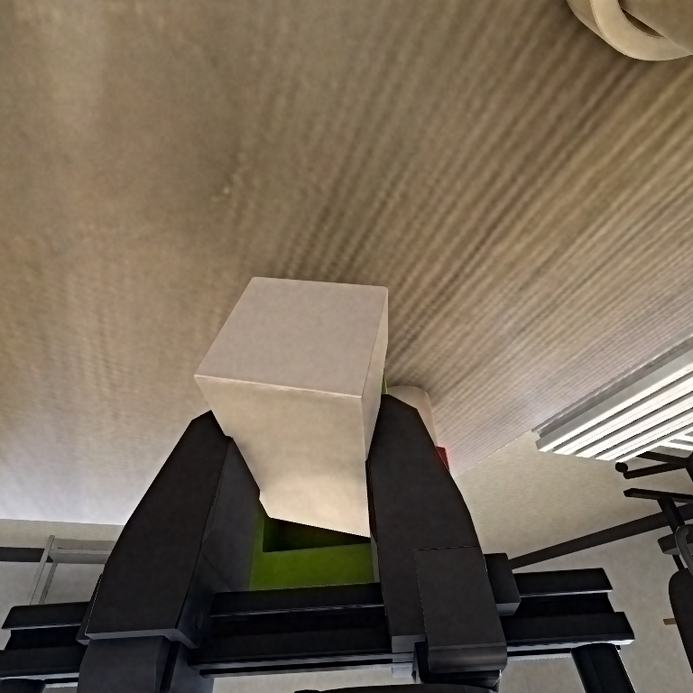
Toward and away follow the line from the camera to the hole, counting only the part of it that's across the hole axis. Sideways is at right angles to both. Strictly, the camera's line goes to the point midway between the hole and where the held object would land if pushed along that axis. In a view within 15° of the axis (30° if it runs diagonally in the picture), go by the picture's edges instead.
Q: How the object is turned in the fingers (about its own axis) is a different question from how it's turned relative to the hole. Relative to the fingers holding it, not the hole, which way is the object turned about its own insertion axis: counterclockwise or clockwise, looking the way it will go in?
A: Clockwise
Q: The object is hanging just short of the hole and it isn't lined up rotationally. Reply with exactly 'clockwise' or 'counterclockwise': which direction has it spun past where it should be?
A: clockwise
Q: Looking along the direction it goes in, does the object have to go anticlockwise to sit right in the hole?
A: Yes
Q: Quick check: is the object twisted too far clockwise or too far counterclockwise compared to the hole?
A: clockwise
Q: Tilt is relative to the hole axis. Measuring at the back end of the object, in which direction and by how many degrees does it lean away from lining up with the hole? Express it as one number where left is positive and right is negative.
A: -7°
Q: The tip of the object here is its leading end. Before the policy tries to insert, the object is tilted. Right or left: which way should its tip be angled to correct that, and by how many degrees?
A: Right, 7 degrees
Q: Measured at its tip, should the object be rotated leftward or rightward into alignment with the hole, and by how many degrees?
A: Rightward, 7°
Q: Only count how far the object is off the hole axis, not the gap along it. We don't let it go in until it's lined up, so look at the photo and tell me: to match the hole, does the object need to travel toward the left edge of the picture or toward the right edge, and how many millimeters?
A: Toward the left edge, 5.2 mm
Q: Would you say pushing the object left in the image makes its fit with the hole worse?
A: No
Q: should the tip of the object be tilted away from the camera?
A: yes
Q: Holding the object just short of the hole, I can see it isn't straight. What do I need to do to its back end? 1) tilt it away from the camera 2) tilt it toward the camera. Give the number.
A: 2
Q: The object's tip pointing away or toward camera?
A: toward
